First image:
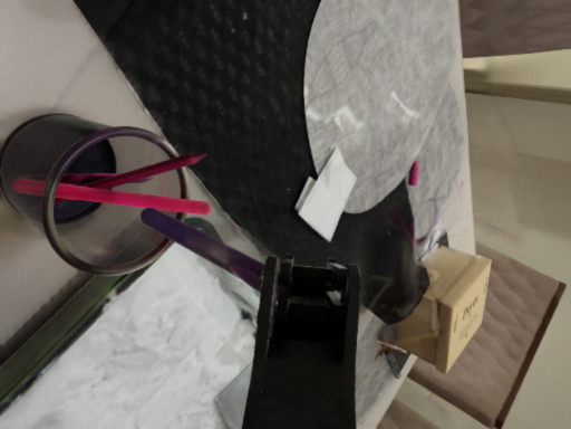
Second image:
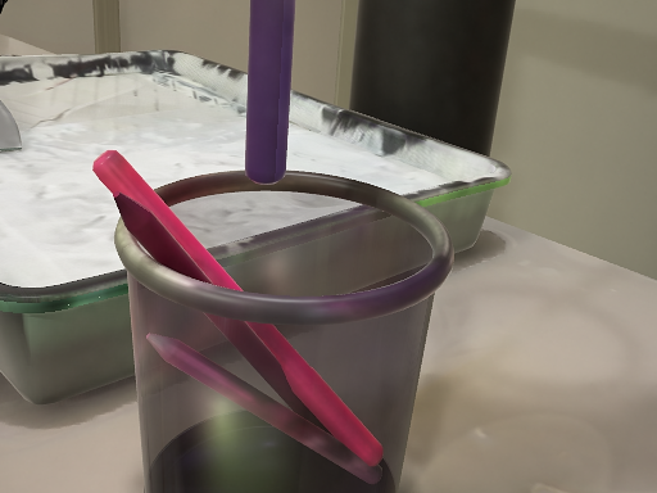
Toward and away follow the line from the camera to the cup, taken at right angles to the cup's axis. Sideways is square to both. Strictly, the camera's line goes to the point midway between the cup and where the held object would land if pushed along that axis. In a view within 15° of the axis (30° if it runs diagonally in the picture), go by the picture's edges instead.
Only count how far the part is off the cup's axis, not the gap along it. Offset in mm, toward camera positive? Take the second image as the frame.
-4 mm

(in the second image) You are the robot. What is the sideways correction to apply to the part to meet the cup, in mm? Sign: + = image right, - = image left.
+7 mm

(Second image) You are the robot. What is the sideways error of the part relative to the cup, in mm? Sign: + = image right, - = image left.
-7 mm

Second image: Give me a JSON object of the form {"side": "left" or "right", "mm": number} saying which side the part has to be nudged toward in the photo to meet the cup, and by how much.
{"side": "right", "mm": 7}
